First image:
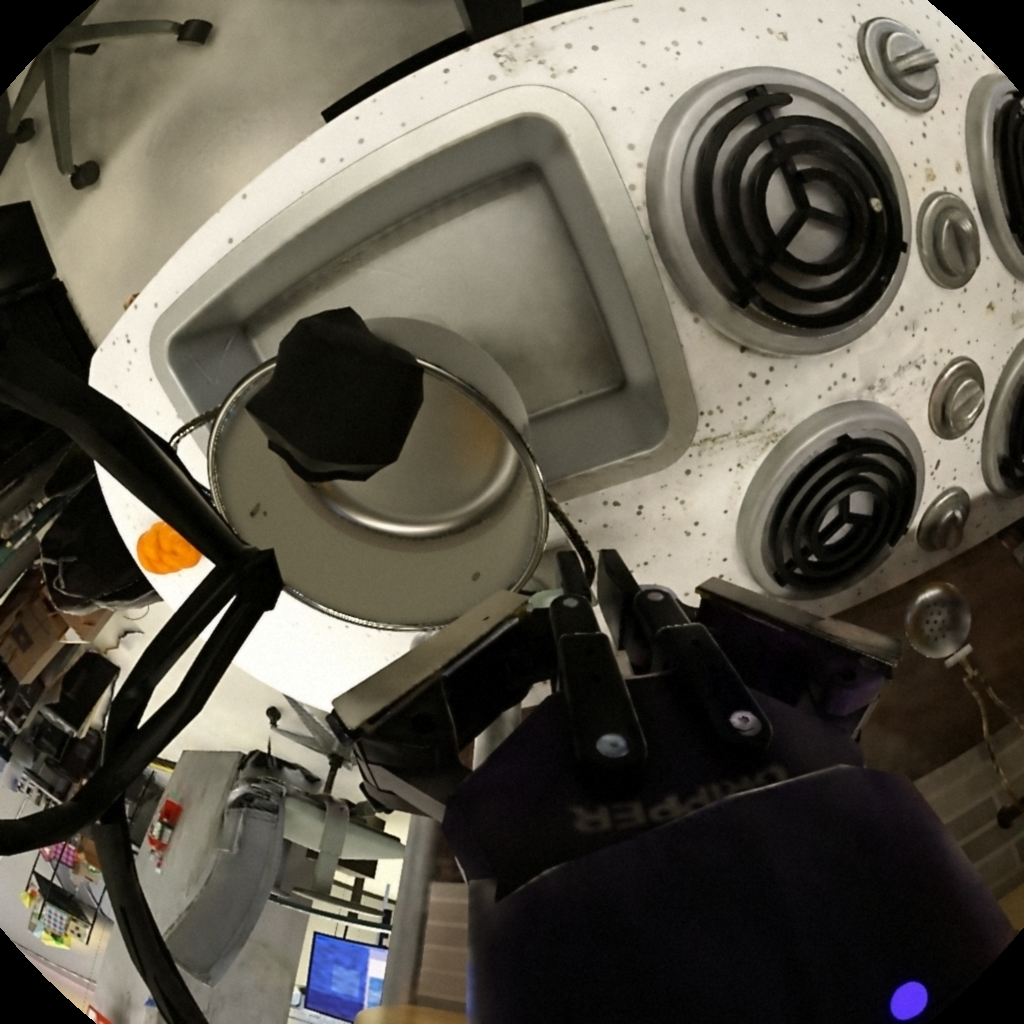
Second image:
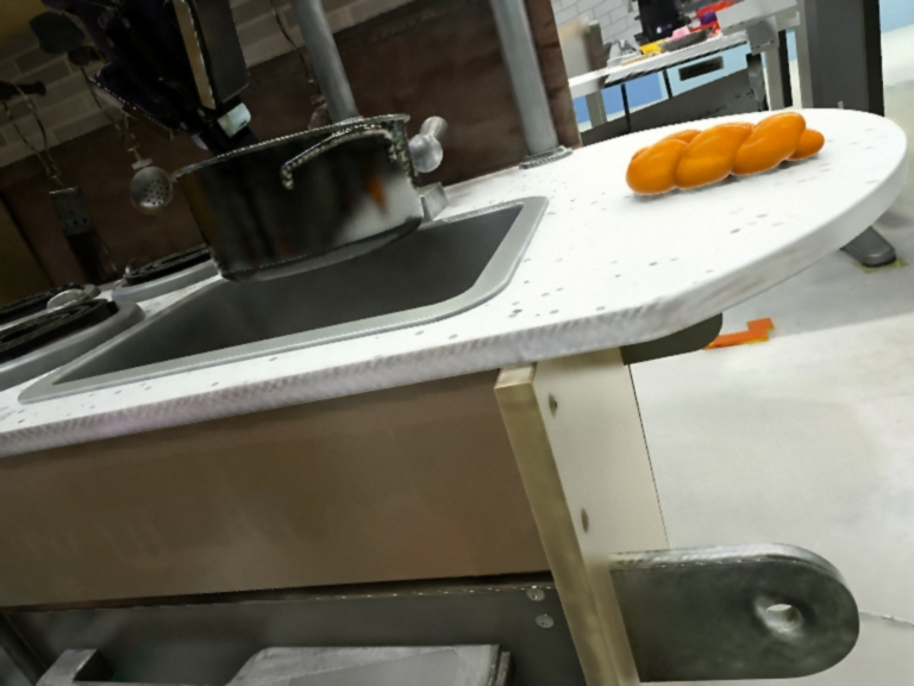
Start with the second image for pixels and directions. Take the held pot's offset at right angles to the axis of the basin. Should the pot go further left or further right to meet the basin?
left

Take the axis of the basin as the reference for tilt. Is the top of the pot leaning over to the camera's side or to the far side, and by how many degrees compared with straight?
To the far side, 3.3 degrees.

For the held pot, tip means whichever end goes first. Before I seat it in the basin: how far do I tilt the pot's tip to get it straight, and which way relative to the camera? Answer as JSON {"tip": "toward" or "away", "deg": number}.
{"tip": "away", "deg": 3.3}

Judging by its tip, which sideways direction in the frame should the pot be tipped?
Right

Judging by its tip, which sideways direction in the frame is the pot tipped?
Left

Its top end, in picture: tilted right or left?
right

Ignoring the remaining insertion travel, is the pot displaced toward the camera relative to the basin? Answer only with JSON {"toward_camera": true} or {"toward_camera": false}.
{"toward_camera": false}

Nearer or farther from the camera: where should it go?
nearer
